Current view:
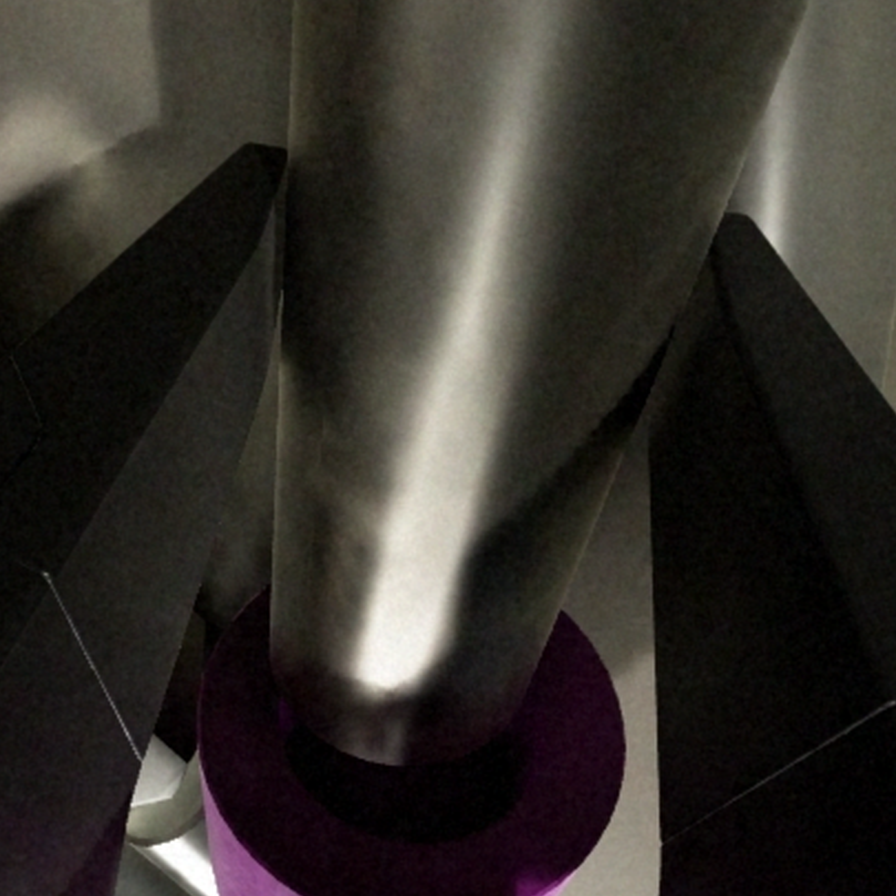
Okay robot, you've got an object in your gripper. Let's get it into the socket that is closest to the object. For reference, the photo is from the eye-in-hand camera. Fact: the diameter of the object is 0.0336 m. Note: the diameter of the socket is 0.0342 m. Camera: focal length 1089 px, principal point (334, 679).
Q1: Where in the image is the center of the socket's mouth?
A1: (413, 716)

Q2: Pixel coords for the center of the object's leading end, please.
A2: (398, 656)

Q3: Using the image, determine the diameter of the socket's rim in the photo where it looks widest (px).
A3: 268

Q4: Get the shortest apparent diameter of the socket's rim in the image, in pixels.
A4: 235

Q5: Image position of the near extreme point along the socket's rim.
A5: (384, 838)

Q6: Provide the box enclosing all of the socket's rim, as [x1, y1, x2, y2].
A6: [279, 604, 544, 842]

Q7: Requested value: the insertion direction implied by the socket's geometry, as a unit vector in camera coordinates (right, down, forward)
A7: [-0.06, 0.49, 0.87]

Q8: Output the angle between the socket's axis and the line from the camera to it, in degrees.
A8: 28.2

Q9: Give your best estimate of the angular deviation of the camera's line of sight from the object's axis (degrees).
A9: 34.9

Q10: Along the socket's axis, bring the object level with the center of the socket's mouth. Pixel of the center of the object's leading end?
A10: (396, 664)

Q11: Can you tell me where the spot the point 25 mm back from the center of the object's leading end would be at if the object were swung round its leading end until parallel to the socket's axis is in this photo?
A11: (424, 541)

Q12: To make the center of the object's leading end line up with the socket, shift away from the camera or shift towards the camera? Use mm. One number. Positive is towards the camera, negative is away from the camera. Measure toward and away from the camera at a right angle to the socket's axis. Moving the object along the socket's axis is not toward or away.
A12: 7

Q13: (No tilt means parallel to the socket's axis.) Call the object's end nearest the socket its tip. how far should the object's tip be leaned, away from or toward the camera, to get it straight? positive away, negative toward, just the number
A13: +3.8°

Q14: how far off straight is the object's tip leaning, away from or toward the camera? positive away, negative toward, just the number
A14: -3.8°

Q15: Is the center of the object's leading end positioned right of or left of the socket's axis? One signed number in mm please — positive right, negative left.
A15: -4
